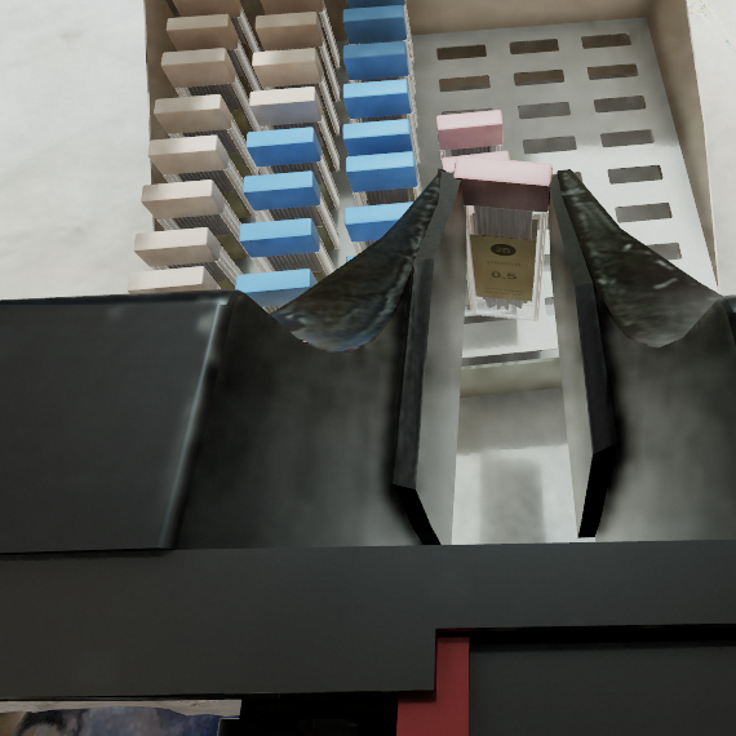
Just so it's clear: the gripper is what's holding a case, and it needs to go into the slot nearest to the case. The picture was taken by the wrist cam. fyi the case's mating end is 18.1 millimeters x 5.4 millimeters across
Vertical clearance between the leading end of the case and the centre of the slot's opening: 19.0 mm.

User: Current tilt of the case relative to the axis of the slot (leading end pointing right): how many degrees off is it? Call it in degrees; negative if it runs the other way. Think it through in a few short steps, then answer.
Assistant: Leading end at (505, 309)
50 mm back along its center line: (504, 226)
If it were straight, that would be at (507, 225)
The difference has a component of 3.5 px left
At about 4.7 px/mm, that's 3.5 / 4.7 = 0.7 mm
Its rear end leans asin(0.7 / 50) = 1° that way, so its leading end points right
So: 1
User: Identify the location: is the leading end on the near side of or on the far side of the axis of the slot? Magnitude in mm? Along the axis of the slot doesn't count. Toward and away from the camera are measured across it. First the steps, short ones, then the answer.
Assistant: Leading end at (505, 309), slot at (487, 312)
Gap along the axis ≈ 19.0 mm
Pushed straight in, it lands at (505, 332)
Its miss has a component of 20.5 px to the near side
Scale that way ≈ 3.27 px/mm
Offset = 20.5 / 3.27 = 6.3 mm
So: near side, 6.3 mm
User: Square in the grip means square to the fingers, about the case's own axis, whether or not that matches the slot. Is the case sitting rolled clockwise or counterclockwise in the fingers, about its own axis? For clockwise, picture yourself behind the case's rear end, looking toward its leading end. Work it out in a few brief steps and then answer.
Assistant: Across its leading end, its midline runs from (472, 306) to (539, 312)
Square in the fingers, that would run from (472, 310) to (539, 308)
So it's rolled about 7° clockwise
So: clockwise
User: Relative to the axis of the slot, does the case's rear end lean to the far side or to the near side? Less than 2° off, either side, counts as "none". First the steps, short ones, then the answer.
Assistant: Leading end at (505, 309)
50 mm back along its center line: (504, 226)
If it were straight, that would be at (507, 225)
The difference has a component of 0.9 px to the near side
At about 4.21 px/mm, that's 0.9 / 4.21 = 0.2 mm
Its rear end leans asin(0.2 / 50) = 0° that way
So: none
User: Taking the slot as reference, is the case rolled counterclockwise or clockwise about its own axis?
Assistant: clockwise
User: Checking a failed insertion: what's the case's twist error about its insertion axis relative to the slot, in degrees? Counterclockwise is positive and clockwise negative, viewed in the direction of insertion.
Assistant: -12°
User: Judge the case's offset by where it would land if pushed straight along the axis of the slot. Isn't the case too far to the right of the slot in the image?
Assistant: Yes
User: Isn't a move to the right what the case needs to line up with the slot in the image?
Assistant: No
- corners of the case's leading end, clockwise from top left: (473, 296), (539, 303), (538, 322), (471, 315)
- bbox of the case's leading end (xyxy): [471, 296, 539, 322]
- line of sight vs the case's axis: 20°
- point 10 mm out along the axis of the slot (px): (486, 300)
